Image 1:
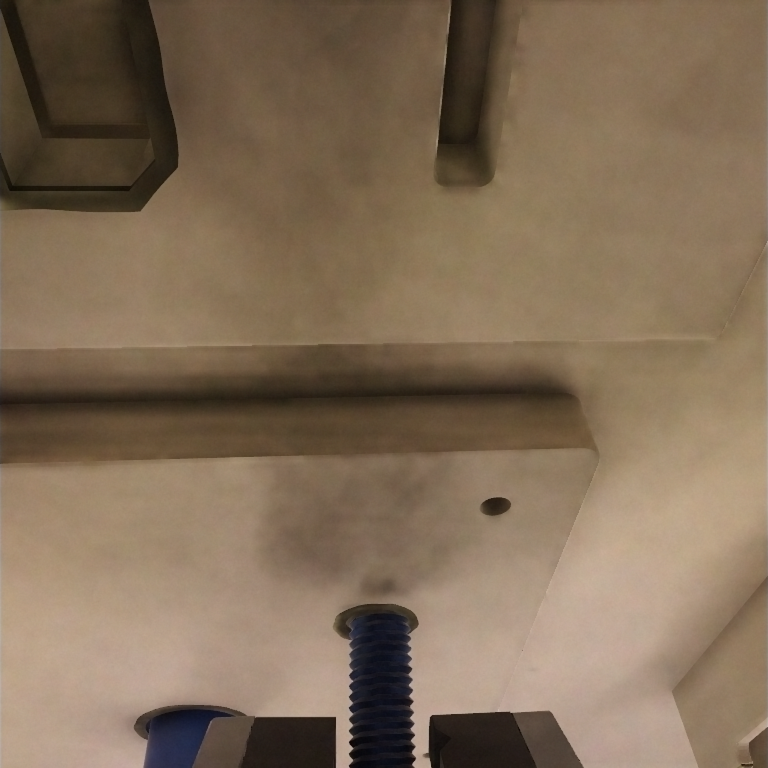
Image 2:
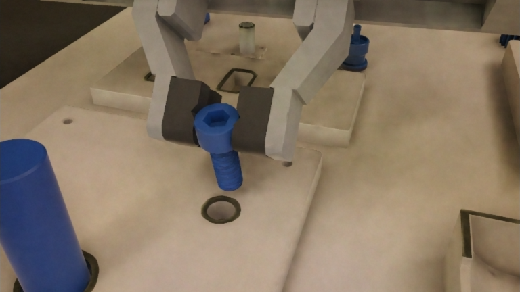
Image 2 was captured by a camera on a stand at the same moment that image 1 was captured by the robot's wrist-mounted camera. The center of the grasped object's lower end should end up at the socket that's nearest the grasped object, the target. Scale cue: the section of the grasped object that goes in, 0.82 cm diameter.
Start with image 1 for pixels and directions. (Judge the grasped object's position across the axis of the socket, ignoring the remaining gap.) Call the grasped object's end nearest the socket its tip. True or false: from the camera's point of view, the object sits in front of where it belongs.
True
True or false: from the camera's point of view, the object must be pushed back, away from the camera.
True
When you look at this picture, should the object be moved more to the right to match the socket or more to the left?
left
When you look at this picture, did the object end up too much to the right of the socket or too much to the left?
right
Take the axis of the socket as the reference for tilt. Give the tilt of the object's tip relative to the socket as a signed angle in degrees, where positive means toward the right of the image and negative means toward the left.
+2.2°
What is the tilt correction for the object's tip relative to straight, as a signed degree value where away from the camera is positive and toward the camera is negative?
+11.2°
